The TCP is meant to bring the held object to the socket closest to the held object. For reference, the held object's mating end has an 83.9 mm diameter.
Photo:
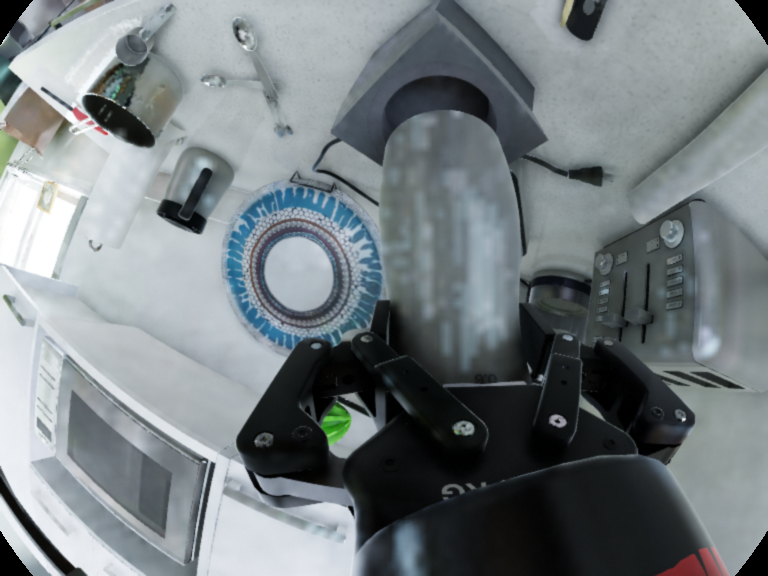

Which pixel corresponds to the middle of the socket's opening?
[439, 127]
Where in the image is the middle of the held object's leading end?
[442, 151]
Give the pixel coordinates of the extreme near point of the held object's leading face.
[437, 108]
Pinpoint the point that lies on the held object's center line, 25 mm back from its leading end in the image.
[445, 178]
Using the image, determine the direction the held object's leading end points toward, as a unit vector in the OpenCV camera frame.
[0.03, -0.94, 0.33]
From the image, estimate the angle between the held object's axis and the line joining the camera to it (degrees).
46
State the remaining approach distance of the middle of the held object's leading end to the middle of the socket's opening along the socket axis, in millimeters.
23.2 mm
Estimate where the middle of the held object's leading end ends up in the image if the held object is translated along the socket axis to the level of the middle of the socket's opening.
[440, 134]
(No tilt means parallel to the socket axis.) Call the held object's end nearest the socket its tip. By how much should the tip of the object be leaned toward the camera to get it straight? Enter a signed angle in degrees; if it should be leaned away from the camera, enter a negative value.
-11°
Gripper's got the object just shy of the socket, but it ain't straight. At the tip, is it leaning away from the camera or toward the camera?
Toward
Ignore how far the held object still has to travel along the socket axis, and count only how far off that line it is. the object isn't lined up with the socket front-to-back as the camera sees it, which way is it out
back, away from the camera
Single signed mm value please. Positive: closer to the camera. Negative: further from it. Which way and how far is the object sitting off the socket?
-6.1
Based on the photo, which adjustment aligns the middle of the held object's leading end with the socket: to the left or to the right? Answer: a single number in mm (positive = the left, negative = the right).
0.4
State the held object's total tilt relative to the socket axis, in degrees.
11
